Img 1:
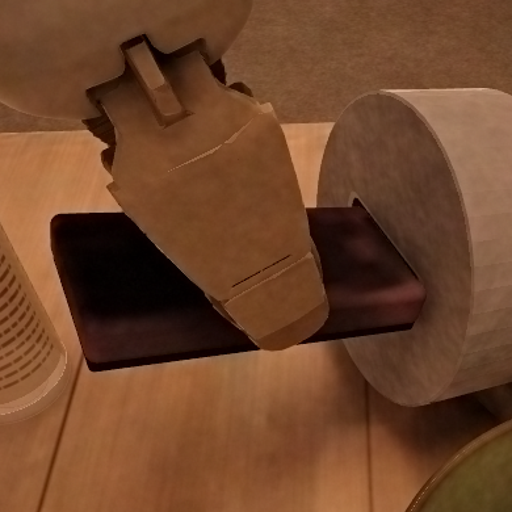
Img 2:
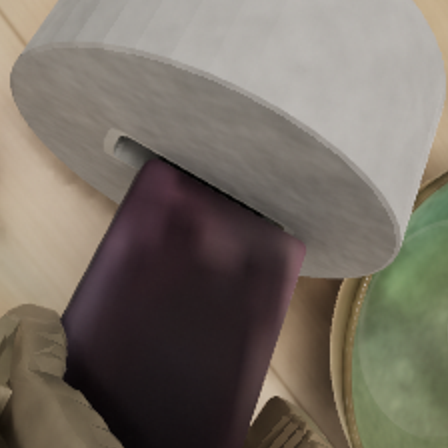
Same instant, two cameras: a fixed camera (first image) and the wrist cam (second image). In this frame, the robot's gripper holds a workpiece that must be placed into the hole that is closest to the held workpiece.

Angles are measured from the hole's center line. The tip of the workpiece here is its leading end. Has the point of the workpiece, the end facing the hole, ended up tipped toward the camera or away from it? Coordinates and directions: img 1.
Away from it
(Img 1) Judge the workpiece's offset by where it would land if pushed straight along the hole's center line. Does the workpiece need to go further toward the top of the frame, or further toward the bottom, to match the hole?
Further toward the top
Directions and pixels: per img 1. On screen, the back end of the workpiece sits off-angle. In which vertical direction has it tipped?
Up
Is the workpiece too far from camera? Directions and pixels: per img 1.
No
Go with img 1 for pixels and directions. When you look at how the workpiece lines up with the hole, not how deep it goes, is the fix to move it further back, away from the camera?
Yes
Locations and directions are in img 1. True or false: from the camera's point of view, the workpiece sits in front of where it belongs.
True
